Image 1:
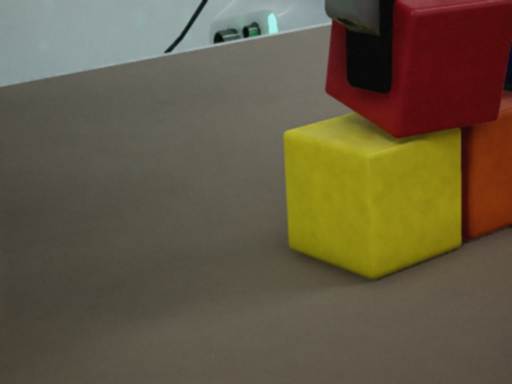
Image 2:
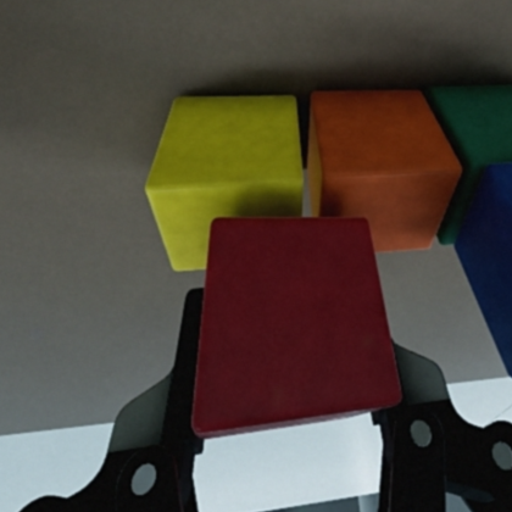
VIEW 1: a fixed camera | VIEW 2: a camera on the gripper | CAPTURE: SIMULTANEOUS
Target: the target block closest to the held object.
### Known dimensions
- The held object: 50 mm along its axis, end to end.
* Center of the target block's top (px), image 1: (371, 128)
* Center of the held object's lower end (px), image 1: (409, 107)
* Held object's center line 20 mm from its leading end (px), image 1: (416, 59)
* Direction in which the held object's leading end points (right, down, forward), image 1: [-0.07, 0.89, 0.44]
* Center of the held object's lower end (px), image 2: (282, 246)
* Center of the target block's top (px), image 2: (232, 231)
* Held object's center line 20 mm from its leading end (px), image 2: (285, 306)
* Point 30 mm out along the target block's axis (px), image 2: (224, 318)
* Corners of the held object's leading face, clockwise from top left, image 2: (211, 214), (369, 214), (332, 268), (210, 273)
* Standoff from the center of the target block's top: 5.3 mm
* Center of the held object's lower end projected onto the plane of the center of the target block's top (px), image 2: (282, 233)
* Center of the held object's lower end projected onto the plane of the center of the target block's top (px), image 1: (409, 120)
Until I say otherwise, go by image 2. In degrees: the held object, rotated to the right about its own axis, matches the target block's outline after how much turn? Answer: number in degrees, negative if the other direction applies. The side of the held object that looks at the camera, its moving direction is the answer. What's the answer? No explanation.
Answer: -8.5
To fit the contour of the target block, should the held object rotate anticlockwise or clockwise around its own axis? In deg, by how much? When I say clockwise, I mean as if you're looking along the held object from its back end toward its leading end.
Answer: 8.5 degrees anticlockwise
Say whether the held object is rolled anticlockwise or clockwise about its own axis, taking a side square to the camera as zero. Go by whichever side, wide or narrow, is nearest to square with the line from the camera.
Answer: Clockwise
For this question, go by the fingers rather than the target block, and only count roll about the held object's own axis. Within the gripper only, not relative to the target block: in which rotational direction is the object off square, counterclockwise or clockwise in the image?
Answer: Clockwise
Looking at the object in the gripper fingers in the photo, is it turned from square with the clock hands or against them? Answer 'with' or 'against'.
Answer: with
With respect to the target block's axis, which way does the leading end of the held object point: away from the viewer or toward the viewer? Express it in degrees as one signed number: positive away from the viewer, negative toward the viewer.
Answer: -11.0
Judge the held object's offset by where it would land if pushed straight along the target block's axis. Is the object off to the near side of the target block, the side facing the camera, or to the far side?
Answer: far
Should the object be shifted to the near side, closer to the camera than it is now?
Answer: Yes
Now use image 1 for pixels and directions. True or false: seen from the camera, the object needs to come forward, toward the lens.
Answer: True
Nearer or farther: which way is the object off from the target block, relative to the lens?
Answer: Farther
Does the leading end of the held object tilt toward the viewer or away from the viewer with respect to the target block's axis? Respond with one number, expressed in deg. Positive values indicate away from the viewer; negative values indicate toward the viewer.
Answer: 7.7
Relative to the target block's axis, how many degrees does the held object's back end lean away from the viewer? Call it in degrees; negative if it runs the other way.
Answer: -7.7
